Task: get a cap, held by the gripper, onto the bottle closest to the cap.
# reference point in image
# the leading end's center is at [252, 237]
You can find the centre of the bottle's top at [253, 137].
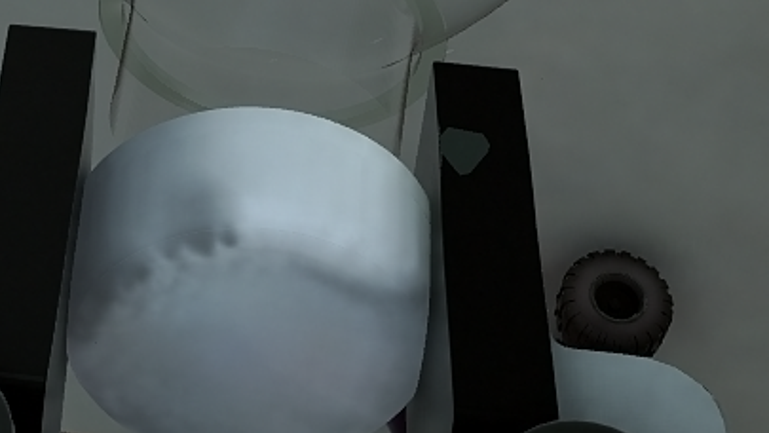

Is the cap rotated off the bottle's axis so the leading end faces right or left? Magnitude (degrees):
Left, 5 degrees
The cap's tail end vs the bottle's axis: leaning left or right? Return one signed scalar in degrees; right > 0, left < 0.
5
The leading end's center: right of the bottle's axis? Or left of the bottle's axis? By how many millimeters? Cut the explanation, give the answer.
Right, 1 mm
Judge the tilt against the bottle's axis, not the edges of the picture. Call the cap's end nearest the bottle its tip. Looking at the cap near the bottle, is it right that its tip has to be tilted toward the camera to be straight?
Yes
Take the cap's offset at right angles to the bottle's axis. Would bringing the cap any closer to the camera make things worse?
No
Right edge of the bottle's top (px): [400, 161]
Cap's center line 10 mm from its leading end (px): [249, 337]
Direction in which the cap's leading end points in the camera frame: [0.01, -0.60, 0.80]
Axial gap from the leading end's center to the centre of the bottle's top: 4 mm
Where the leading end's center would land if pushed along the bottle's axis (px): [260, 191]
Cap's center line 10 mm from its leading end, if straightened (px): [234, 351]
